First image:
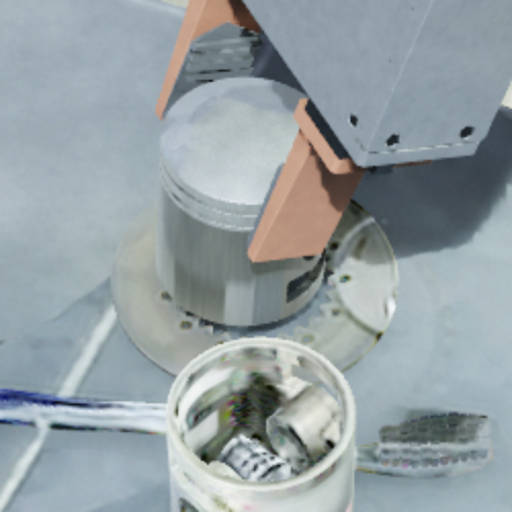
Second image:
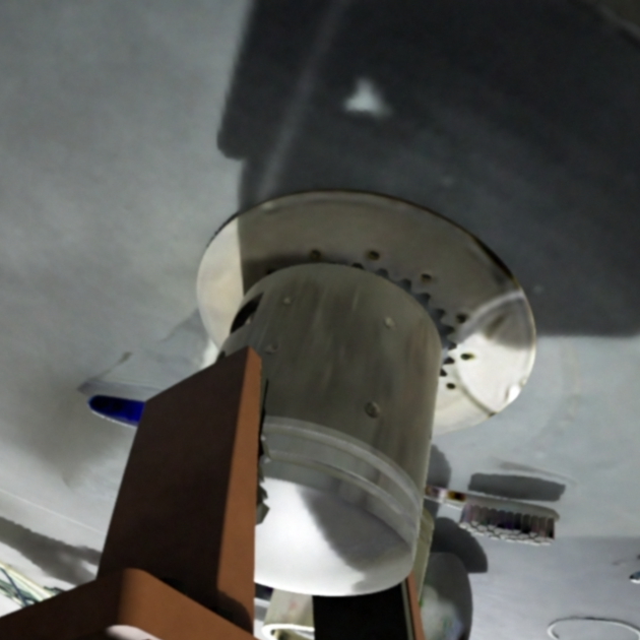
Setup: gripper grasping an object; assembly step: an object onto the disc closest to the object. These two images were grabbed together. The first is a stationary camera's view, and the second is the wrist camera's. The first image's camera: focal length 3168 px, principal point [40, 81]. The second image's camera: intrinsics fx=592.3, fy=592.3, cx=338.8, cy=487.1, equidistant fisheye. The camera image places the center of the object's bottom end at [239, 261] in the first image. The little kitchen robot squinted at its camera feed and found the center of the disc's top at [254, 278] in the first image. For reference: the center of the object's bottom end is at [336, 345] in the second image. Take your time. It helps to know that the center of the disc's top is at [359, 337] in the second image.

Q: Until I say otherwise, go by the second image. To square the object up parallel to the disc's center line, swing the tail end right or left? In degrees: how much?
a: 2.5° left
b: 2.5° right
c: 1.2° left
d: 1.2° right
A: a
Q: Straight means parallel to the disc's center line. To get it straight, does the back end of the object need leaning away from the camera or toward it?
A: Away from the camera
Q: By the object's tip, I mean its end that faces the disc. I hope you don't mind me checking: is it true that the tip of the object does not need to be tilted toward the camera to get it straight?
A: No
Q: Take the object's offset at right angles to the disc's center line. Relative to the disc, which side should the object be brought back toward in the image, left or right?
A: Right
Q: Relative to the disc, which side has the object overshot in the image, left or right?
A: Left
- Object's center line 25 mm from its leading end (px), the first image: [243, 211]
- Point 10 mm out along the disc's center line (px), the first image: [253, 259]
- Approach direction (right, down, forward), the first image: [0.06, 0.67, 0.74]
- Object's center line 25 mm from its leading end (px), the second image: [317, 417]
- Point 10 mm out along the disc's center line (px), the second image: [351, 364]
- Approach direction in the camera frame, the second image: [0.24, -0.86, 0.45]
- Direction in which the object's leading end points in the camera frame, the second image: [0.19, -0.85, 0.49]
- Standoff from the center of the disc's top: 6.2 mm
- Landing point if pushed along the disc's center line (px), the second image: [342, 329]
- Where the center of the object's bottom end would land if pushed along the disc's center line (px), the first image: [240, 273]
